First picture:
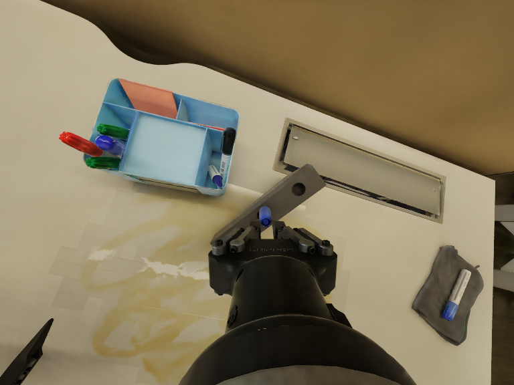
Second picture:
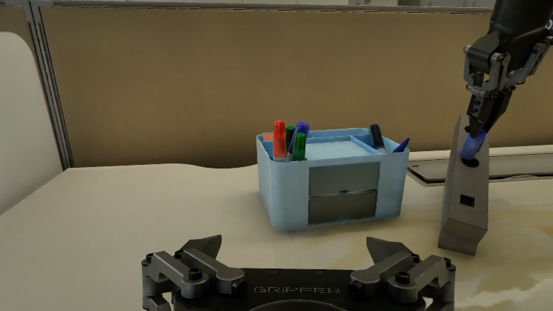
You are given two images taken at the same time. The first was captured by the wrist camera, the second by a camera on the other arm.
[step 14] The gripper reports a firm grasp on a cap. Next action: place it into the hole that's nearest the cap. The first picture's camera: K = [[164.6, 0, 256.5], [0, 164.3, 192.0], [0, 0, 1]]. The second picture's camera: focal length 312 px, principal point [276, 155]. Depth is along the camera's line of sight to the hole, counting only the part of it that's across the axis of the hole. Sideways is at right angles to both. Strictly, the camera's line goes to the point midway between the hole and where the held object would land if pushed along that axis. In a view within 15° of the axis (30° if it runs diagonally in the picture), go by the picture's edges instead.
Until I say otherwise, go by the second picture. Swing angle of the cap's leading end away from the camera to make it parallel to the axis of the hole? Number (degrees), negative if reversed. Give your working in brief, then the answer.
If it were straight, the cap would be seen about 52° from end-on
It's seen about 53° from end-on
Its back end leans 53 - 52 = 1° farther from the camera, so its leading end points closer to the camera
Answer: 1
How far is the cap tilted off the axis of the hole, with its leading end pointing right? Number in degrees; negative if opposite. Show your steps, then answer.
Leading end at [466, 155]
20 mm back along its center line: [472, 144]
If it were straight, that would be at [472, 144]
The difference has a component of 0.0 px right
At about 0.87 px/mm, that's 0.0 / 0.87 = 0.0 mm
Its back end leans asin(0.0 / 20) = 0° that way
Answer: 0
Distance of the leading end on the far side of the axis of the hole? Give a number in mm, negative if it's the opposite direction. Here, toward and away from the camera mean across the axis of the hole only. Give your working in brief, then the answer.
The second picture: leading end at [466, 155], hole at [470, 161]
The first picture: leading end at [264, 211], hole at [263, 215]
Let g be the gap along the axis, d the offset away from the second picture's camera, and s the offset to the right in the second picture
s ≈ -7.1 mm
In the second picture it looks 5.9 mm out along the axis: 0.78 g + 0.63 d + 0.01 s = 5.9
In the first picture it looks 2.7 mm across the axis (right is positive): 0.9 d + 0.43 s = 2.7
Solving: g = 2.5 mm, d = 6.4 mm
Answer: 6.4
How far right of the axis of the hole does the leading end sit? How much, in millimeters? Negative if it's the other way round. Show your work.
Leading end at [466, 155], hole at [470, 161]
Gap along the axis ≈ 2.5 mm
Pushed straight in, it lands at [465, 156]
Its miss has a component of 6.0 px left
Scale that way ≈ 0.85 px/mm
Offset = 6.0 / 0.85 = 7.1 mm
Answer: -7.1
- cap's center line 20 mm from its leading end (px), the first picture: [265, 215]
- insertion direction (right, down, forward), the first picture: [0.03, -0.25, 0.97]
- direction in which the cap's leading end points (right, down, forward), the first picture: [0.01, -0.24, 0.97]
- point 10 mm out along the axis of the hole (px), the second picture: [473, 156]
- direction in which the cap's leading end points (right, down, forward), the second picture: [0.05, 0.73, 0.68]
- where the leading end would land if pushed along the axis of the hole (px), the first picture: [264, 210]
